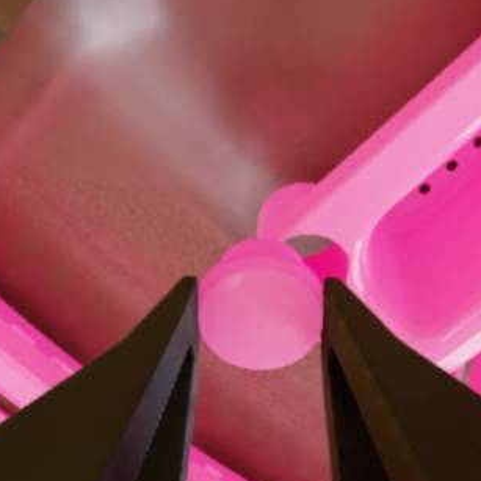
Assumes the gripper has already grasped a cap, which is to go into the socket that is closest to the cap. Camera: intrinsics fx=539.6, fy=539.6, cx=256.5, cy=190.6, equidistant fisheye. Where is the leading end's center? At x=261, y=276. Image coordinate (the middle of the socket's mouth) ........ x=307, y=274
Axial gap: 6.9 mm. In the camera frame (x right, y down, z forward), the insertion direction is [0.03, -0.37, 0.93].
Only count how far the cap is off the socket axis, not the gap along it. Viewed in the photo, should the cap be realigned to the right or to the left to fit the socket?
Right
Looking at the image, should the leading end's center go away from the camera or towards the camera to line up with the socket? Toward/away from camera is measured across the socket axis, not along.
Away
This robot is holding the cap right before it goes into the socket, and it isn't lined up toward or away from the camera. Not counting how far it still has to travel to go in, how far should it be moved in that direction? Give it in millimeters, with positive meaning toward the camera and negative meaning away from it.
-3.9 mm
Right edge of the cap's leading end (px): x=305, y=275
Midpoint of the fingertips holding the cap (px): x=260, y=298
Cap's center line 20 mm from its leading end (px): x=260, y=322
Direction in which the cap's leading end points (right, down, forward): [0.02, -0.36, 0.93]
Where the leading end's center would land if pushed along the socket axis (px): x=262, y=263
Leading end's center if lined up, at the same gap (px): x=308, y=288
